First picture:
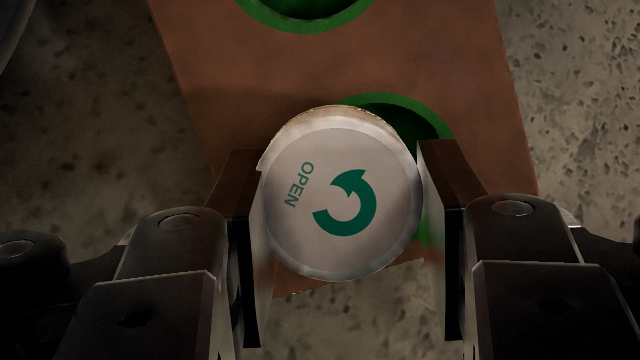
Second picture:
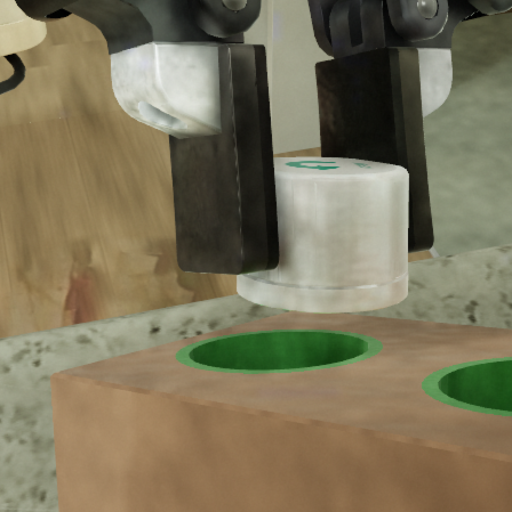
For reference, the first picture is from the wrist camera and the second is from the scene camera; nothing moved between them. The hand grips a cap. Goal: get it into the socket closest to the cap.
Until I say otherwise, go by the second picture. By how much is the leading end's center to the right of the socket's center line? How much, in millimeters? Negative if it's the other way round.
8
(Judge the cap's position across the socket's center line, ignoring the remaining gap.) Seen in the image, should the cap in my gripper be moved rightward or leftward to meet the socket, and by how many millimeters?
Leftward, 8 mm
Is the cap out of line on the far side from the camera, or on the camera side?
On the far side from the camera, 3 mm.
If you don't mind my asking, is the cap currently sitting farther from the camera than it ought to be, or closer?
farther
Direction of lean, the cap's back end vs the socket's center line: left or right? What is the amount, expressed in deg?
Right, 4 degrees
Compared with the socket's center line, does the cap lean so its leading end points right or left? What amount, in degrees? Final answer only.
Left, 4 degrees
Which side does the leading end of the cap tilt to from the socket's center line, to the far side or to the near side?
Far side
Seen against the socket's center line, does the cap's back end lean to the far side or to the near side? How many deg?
Near side, 5 degrees
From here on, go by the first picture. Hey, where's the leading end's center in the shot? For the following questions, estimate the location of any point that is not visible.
x=336, y=177
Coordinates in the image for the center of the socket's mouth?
x=376, y=173
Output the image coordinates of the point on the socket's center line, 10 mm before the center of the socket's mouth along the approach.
x=378, y=186
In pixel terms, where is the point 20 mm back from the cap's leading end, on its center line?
x=335, y=197
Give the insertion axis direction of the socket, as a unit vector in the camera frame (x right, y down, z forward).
[0.04, -0.28, 0.96]
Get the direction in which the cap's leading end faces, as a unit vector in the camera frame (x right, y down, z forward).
[0.04, -0.17, 0.98]
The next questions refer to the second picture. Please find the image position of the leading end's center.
x=322, y=291
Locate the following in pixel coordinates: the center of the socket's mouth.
x=279, y=349
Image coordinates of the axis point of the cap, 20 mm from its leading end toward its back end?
x=325, y=181
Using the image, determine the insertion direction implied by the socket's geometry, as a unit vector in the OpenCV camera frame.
[0.05, 1.00, 0.09]
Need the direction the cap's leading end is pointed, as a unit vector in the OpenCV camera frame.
[-0.02, 0.98, 0.18]
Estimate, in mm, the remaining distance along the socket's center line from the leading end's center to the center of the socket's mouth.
10 mm
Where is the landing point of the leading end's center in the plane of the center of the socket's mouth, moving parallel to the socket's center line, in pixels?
x=324, y=343
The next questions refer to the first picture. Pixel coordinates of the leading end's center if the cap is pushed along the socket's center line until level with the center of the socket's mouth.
x=337, y=165
